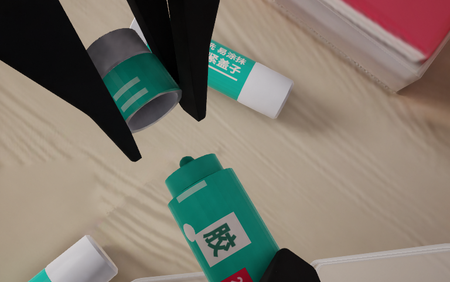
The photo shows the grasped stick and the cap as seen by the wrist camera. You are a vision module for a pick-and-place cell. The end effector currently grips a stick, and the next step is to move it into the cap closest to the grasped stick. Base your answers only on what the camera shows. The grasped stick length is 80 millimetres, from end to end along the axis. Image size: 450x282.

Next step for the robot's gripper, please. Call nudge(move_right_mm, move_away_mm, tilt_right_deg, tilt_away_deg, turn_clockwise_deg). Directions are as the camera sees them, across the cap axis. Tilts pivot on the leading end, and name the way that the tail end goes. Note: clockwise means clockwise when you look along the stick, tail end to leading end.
nudge(0.6, 0.4, 6, 2, 0)
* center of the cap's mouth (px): (153, 111)
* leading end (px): (183, 157)
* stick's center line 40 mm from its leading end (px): (243, 261)
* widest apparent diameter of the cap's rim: 60 px
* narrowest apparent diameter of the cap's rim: 19 px
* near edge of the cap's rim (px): (146, 103)
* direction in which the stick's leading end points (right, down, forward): [-0.50, -0.83, 0.23]
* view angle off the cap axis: 71°
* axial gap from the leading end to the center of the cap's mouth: 19.8 mm
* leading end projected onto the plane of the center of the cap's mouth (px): (151, 112)
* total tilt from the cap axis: 6°
